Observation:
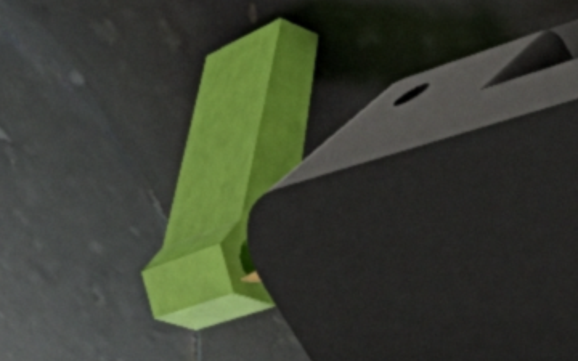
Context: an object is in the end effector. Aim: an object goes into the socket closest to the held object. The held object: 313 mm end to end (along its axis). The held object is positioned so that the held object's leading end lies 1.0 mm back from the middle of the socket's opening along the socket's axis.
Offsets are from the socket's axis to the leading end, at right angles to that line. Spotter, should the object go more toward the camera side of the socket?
No
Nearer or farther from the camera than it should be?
nearer
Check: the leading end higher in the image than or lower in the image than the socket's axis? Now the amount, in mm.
lower, 3 mm
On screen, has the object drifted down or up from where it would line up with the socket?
Down
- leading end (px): (242, 279)
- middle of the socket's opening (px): (261, 257)
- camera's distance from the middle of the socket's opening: 29.0 cm
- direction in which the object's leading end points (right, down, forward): [-0.71, 0.27, 0.65]
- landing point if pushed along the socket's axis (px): (238, 280)
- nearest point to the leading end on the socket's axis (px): (264, 256)
